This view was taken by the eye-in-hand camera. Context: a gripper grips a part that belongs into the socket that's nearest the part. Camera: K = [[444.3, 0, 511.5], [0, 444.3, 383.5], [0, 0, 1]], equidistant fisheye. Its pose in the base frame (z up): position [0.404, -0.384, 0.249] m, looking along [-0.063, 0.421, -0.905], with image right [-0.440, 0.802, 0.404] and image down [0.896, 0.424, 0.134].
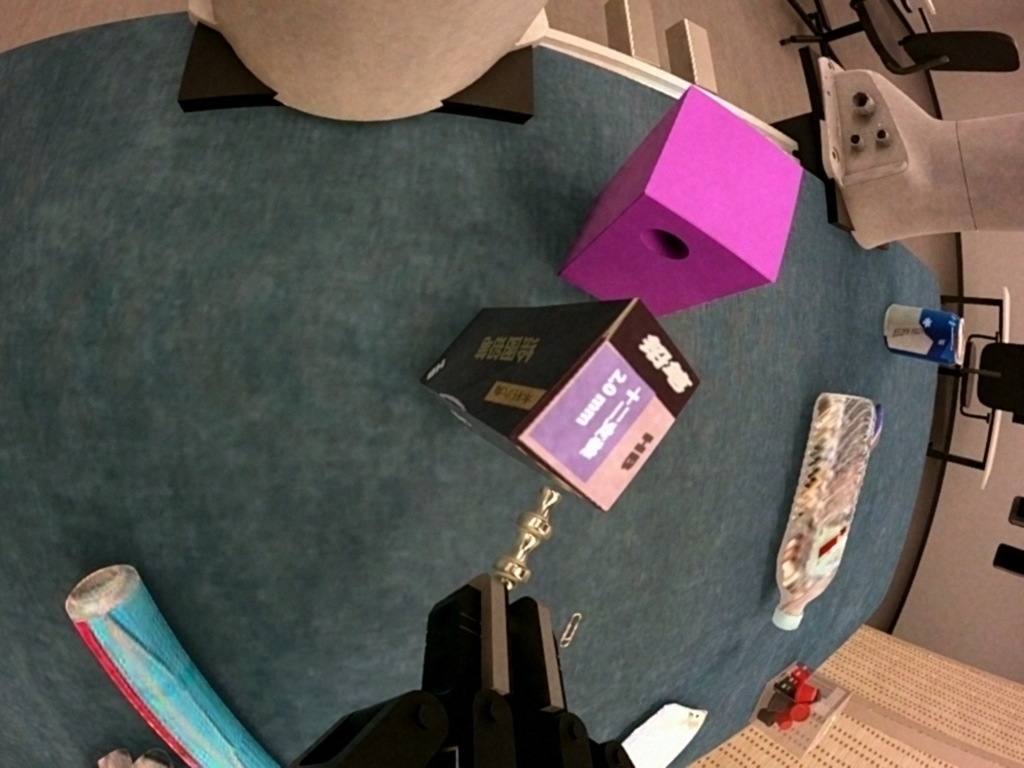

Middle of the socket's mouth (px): (664, 244)
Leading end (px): (552, 489)
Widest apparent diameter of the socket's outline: 52 px
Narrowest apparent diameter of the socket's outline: 24 px
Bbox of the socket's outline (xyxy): [640, 228, 688, 259]
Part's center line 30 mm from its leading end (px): (510, 571)
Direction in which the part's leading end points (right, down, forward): [0.46, -0.78, 0.43]
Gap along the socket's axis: 90.6 mm
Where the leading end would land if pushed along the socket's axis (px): (661, 252)
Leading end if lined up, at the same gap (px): (551, 491)
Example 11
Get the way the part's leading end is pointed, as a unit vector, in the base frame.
[-0.93, 0.22, -0.31]
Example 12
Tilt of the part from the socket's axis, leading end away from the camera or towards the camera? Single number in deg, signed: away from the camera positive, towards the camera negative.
22
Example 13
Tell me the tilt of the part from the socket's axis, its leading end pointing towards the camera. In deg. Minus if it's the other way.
-22
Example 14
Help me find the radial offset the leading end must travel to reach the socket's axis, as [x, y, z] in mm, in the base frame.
[0.0, -3.9, 5.5]
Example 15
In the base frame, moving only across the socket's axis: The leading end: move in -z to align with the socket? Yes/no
No
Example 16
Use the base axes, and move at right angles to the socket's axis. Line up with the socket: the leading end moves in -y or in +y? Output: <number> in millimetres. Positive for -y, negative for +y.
3.9
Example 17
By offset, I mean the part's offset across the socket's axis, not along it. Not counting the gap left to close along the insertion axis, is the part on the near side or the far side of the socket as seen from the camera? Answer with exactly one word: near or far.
far
